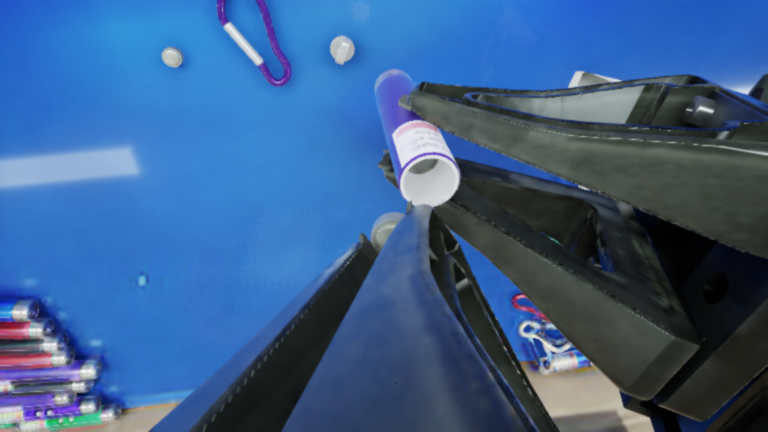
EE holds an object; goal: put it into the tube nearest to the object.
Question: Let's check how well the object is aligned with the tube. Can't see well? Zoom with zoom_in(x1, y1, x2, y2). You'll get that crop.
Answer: zoom_in(270, 110, 500, 340)
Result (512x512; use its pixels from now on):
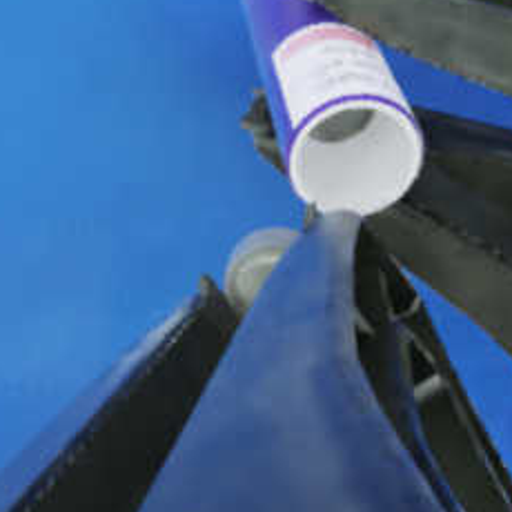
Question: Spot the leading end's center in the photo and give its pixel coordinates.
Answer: (279, 272)
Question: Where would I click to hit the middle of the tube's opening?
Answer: (355, 160)
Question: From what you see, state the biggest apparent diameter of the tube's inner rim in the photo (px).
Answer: 119 px
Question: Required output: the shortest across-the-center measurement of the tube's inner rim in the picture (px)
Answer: 101 px
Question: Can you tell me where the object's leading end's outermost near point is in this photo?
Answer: (265, 226)
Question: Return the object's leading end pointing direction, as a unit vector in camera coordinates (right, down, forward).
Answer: [0.11, -0.46, 0.88]
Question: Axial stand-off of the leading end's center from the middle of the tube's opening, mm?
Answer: 10.9 mm
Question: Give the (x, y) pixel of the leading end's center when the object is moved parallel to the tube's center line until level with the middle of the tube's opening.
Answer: (264, 206)
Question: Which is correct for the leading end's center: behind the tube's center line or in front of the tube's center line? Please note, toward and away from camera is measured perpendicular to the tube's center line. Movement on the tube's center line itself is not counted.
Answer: Behind
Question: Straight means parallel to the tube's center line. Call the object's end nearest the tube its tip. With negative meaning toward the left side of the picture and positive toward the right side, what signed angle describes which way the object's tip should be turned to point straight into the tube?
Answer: -10°
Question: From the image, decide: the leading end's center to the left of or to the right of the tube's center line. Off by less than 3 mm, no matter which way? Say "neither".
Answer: Left
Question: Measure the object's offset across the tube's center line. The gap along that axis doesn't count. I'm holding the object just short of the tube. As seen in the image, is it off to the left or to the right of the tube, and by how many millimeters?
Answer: To the left, 9.2 mm
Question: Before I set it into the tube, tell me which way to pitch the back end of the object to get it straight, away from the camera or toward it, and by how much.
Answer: Away from the camera by 9°
